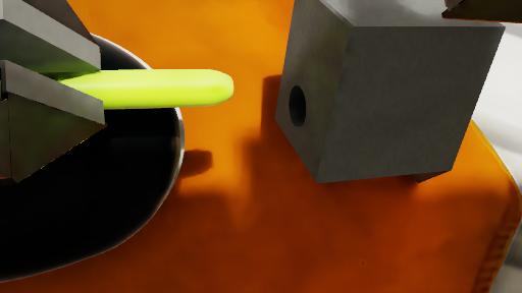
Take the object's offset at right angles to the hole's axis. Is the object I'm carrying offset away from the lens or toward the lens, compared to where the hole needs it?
It's offset toward the lens.
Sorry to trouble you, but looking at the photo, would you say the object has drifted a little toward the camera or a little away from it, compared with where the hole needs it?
toward
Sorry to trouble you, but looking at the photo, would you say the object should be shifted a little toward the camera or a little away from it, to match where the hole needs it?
away
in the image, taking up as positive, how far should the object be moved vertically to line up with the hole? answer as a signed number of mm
-6 mm
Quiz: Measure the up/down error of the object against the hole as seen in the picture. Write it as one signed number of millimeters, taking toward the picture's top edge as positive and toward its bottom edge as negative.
+6 mm
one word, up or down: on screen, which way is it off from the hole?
up
